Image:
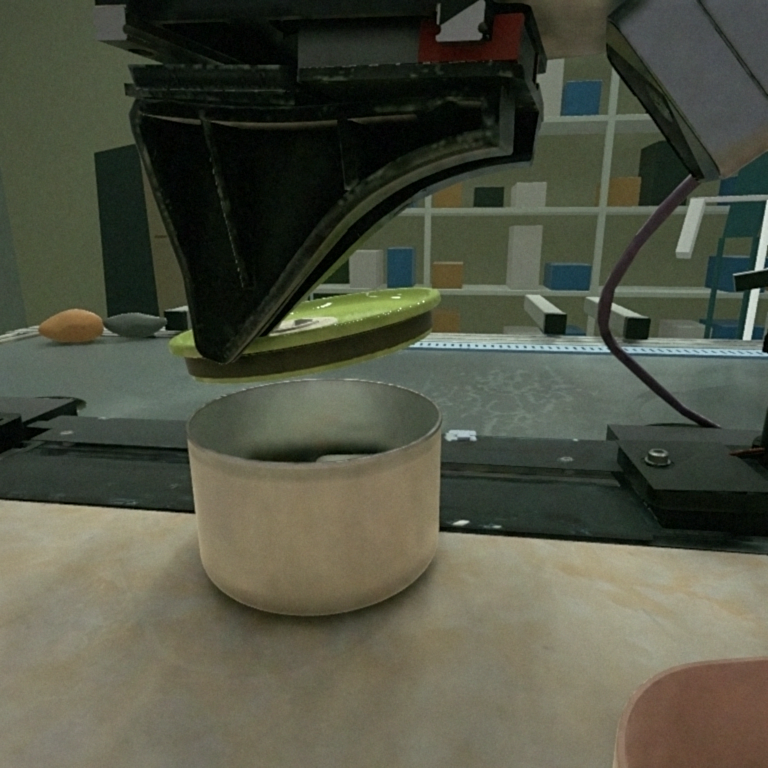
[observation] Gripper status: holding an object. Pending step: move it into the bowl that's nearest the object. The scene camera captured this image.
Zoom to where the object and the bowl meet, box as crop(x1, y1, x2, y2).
crop(110, 190, 570, 650)
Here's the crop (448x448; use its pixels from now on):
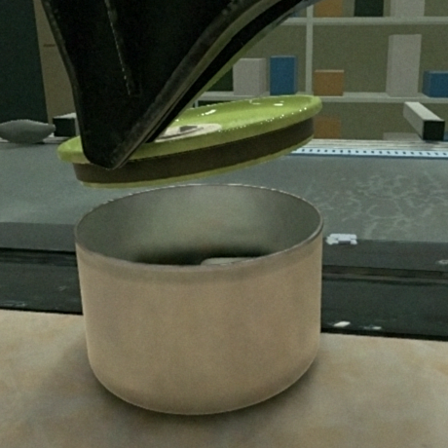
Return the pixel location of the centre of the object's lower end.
(198, 154)
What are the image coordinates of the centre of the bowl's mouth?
(201, 218)
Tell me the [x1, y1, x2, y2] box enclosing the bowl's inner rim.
[77, 187, 317, 265]
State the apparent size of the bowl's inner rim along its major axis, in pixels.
241 px
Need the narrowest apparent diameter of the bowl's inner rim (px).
77 px
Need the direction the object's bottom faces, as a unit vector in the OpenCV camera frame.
[0.17, 0.95, 0.25]
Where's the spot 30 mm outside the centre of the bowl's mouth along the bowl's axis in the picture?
(199, 155)
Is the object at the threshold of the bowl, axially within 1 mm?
No
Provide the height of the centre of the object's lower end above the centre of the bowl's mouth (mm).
30.8 mm
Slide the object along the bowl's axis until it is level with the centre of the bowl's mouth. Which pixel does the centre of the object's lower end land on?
(200, 217)
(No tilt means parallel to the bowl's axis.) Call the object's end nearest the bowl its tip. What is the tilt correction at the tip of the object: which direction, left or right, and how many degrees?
Left, 9.5°
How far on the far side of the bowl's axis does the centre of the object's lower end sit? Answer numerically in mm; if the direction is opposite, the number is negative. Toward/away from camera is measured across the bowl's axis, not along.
+0.5
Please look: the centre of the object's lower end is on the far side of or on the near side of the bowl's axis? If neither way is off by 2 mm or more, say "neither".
neither
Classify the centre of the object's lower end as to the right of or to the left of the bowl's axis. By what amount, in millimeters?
Left, 0.3 mm
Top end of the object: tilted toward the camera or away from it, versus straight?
Away
